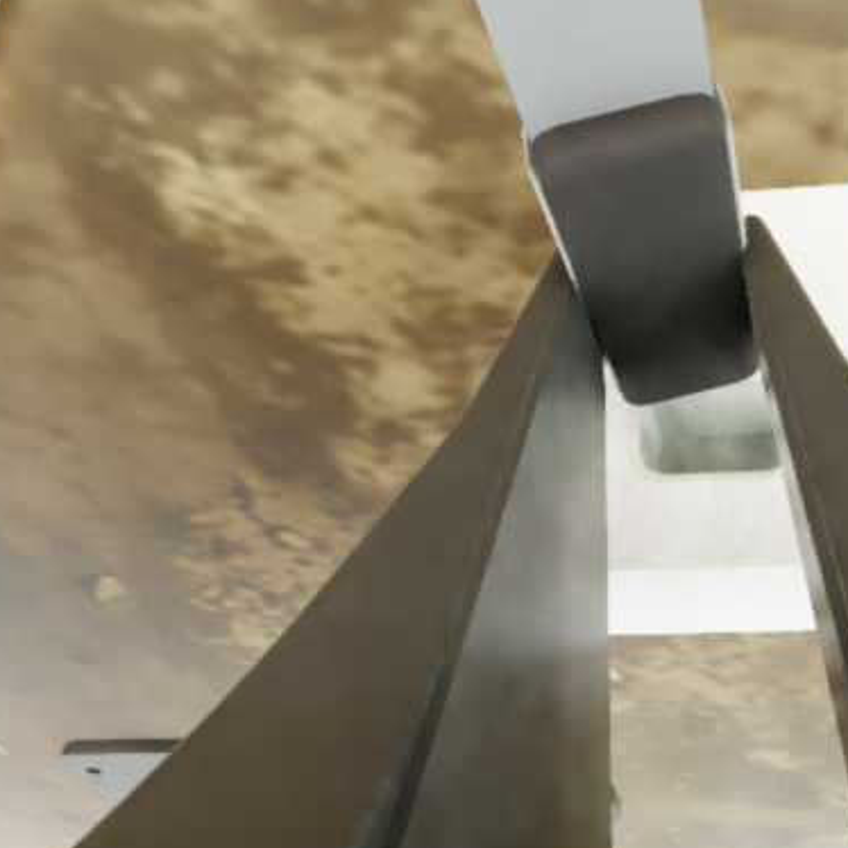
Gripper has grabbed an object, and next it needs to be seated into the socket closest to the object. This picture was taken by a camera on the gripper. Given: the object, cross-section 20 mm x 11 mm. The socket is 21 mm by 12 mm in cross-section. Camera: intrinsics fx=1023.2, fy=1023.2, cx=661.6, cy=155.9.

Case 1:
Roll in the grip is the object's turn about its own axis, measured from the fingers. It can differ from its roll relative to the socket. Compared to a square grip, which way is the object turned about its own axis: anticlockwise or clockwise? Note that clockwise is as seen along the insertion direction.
anticlockwise

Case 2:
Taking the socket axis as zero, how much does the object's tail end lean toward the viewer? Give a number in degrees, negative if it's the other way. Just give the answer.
0

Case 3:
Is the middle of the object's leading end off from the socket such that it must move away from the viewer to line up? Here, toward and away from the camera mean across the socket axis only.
no

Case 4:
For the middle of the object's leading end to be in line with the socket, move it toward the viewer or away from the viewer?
toward

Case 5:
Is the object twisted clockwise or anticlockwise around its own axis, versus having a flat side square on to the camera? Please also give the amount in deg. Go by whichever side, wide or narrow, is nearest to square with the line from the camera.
clockwise, 1°

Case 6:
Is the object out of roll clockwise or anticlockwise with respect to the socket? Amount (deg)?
anticlockwise, 12°

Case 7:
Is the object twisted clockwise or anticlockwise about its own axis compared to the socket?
anticlockwise
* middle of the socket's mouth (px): (716, 429)
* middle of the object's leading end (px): (688, 366)
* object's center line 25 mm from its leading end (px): (663, 272)
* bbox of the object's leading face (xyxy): [621, 324, 755, 410]
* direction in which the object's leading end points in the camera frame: [0.14, 0.61, 0.78]
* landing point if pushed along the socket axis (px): (692, 380)
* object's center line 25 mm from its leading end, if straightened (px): (662, 271)
